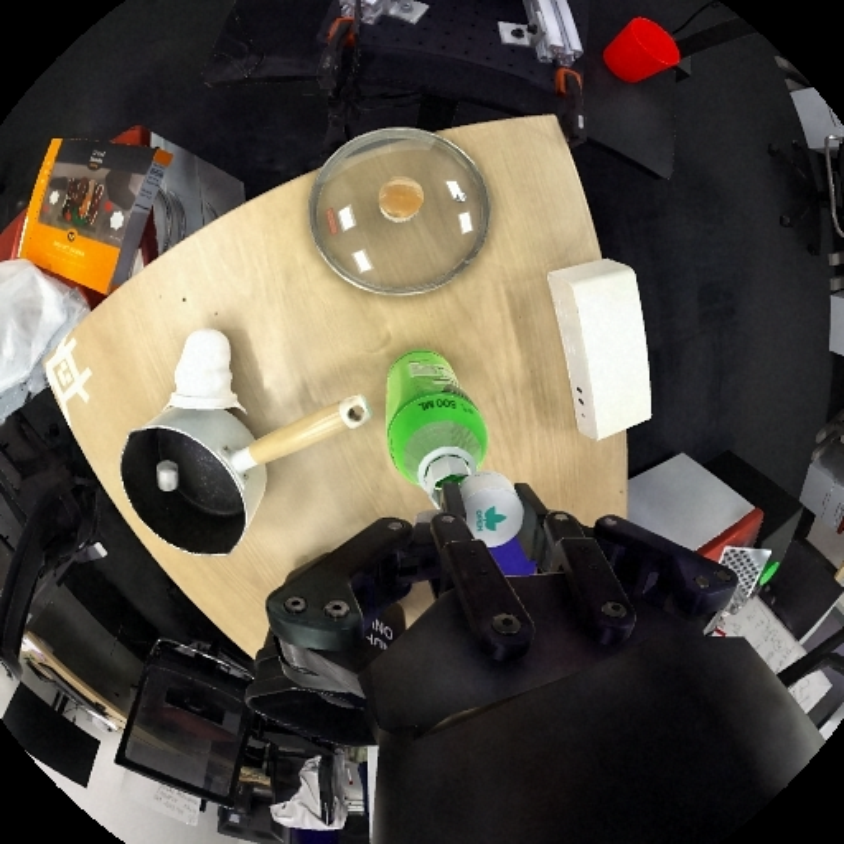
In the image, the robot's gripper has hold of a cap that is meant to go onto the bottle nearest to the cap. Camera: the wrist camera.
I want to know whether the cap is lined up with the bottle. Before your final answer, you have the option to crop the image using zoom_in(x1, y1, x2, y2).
zoom_in(400, 410, 570, 580)
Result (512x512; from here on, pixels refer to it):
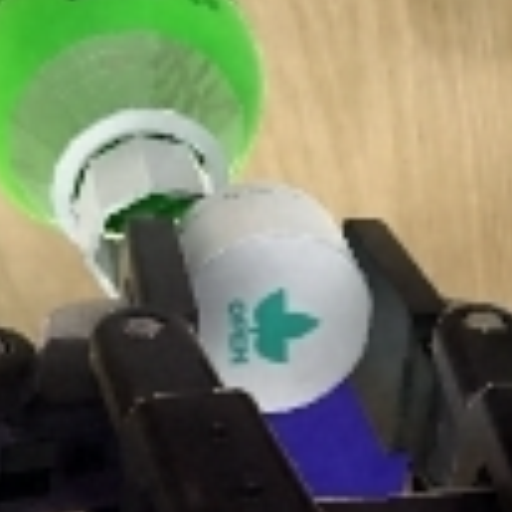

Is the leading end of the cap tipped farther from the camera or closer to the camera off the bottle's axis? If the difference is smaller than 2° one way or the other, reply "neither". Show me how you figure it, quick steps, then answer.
Leading end at [252, 267]
20 mm back along its center line: [272, 325]
If it were straight, that would be at [283, 345]
The difference has a component of 20.1 px closer to the camera
At about 5.12 px/mm, that's 20.1 / 5.12 = 3.9 mm
Its tail end leans asin(3.9 / 20) = 11° that way, so its leading end points farther from the camera
Answer: Farther

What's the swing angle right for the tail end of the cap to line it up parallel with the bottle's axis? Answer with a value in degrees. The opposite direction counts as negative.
2

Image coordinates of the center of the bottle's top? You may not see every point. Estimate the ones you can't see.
[157, 248]

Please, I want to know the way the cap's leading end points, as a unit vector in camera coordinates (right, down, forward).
[0.01, -0.22, 0.98]

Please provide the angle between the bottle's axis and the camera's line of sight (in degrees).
35

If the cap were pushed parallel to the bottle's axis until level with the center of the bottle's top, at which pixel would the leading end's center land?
[239, 236]
